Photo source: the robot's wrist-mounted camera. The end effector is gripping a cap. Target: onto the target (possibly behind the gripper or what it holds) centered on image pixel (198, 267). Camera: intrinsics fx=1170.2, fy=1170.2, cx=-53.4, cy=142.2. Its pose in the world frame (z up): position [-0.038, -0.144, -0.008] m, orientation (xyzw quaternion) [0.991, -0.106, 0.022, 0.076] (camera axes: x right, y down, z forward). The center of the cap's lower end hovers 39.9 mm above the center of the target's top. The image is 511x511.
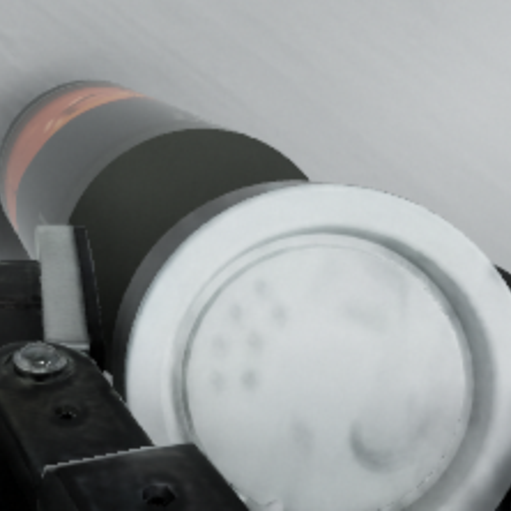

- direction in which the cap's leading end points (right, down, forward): [0.03, -0.01, 1.00]
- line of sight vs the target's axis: 21 degrees
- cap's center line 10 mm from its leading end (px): (321, 383)
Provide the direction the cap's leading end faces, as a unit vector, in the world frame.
[0.06, -0.15, -0.99]
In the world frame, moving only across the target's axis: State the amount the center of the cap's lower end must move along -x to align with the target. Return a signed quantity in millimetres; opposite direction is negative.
0
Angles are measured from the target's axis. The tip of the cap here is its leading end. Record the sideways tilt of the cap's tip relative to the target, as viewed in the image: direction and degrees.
Right, 5°
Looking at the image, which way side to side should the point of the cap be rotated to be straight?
Left
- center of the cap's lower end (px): (295, 363)
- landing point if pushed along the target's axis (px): (197, 271)
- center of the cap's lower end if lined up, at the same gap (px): (296, 359)
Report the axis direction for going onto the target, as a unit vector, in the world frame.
[0.00, 0.00, -1.00]
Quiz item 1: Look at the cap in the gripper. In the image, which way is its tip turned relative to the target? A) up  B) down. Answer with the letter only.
B
